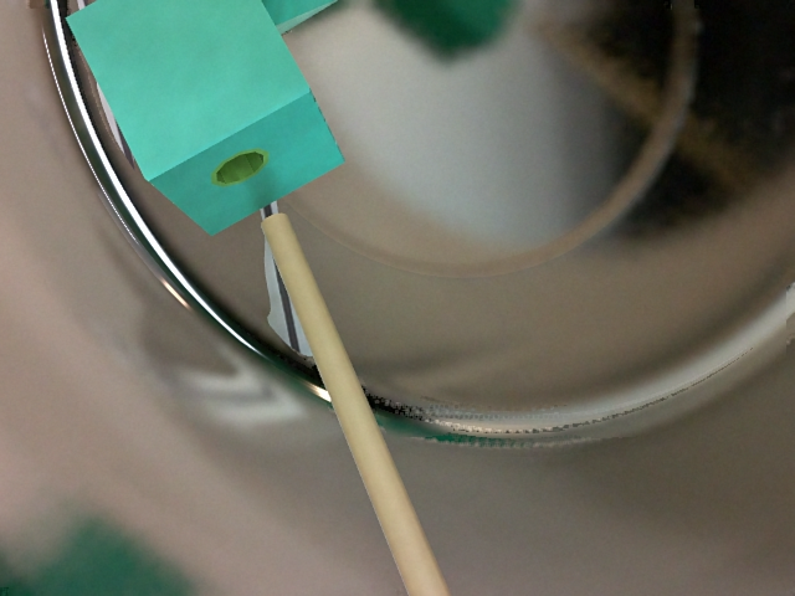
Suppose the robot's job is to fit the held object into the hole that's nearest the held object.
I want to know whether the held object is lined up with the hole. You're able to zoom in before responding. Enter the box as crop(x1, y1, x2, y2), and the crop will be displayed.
crop(120, 50, 490, 420)
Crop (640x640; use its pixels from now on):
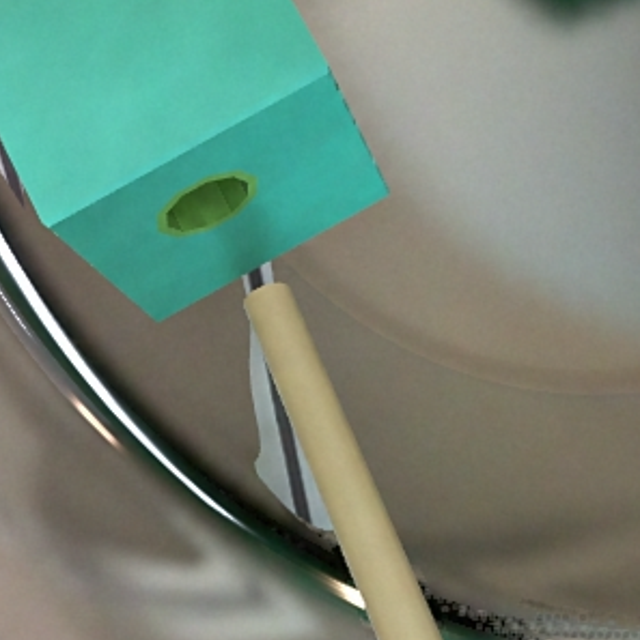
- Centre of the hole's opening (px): x=207, y=204
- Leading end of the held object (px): x=266, y=296
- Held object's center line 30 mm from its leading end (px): x=393, y=600
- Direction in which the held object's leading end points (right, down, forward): [-0.39, -0.85, 0.35]
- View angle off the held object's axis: 62°
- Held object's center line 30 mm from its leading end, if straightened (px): x=424, y=595
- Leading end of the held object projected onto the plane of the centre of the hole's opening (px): x=209, y=188
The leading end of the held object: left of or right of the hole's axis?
Right
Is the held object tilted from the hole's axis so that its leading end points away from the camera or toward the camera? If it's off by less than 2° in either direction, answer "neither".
Away
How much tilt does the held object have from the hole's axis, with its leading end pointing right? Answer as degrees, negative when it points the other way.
5
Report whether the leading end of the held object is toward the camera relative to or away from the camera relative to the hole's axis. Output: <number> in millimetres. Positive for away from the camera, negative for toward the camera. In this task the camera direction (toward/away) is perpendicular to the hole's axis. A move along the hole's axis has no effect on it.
-2.8
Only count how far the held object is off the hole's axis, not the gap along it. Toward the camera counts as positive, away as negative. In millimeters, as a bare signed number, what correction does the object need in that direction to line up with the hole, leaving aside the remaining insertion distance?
-2.8
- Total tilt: 8°
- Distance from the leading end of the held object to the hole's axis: 2.9 mm
